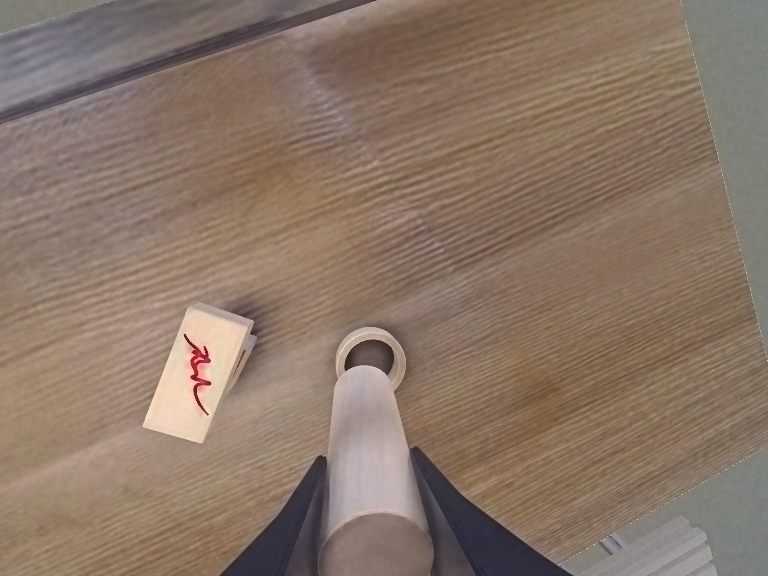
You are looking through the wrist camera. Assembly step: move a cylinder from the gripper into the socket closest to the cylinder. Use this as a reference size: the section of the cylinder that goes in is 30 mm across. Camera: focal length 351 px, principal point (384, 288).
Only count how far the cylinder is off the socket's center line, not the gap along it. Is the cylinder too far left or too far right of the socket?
left
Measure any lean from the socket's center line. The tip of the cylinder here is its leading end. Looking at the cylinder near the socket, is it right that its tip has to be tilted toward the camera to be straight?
No
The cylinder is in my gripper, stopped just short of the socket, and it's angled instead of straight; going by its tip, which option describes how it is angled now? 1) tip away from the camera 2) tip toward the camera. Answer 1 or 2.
2
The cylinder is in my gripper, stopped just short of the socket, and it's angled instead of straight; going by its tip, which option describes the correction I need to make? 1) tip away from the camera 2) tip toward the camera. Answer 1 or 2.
1
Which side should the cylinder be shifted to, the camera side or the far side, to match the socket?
The camera side, 1.0 mm.
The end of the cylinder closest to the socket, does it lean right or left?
It leans right.
